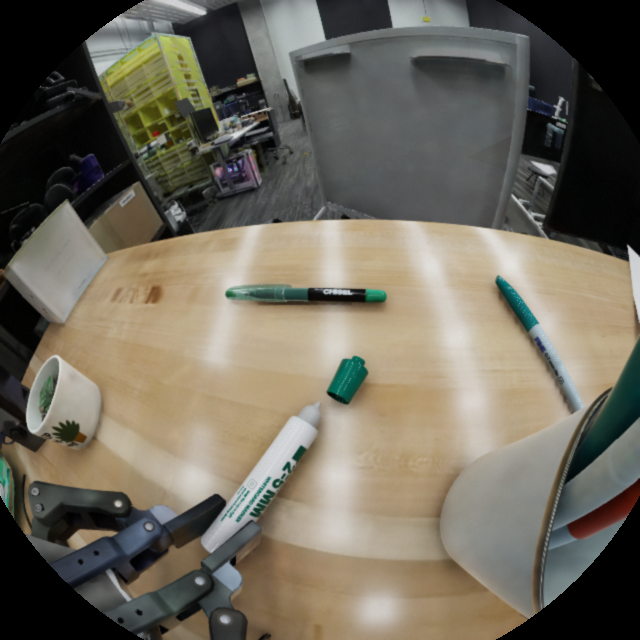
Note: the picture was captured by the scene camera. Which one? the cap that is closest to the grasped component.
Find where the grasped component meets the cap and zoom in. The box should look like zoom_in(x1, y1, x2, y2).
zoom_in(250, 350, 370, 470)
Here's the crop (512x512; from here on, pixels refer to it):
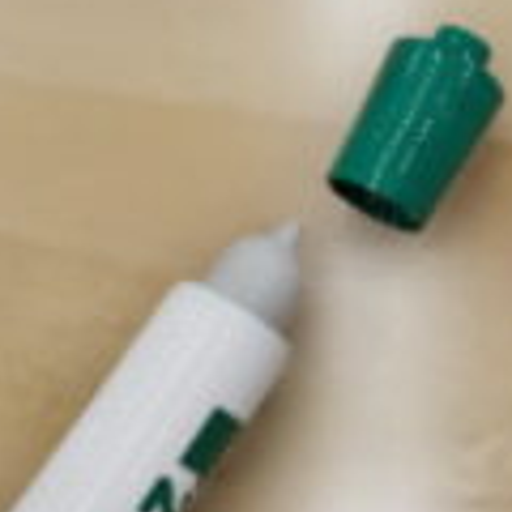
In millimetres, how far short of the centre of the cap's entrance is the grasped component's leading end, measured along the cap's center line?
7 mm
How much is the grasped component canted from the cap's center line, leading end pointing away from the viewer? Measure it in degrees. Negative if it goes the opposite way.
4
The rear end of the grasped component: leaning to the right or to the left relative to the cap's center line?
Left
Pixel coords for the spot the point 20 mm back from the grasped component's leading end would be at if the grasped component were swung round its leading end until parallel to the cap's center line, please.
(220, 348)
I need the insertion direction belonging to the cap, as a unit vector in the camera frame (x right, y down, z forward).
[0.50, -0.75, 0.44]
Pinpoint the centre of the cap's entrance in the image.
(373, 205)
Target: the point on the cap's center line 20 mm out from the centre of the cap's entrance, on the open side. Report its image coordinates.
(297, 333)
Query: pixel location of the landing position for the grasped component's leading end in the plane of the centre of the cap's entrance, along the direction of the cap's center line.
(323, 180)
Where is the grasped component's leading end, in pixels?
(298, 221)
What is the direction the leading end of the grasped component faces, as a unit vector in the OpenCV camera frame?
[0.53, -0.70, 0.49]
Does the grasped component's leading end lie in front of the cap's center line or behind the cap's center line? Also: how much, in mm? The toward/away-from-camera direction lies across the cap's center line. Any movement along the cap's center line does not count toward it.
Can't tell exactly from this view: somewhere between 8 mm in front and 3 mm behind. I'd look again from closer, or from another side.
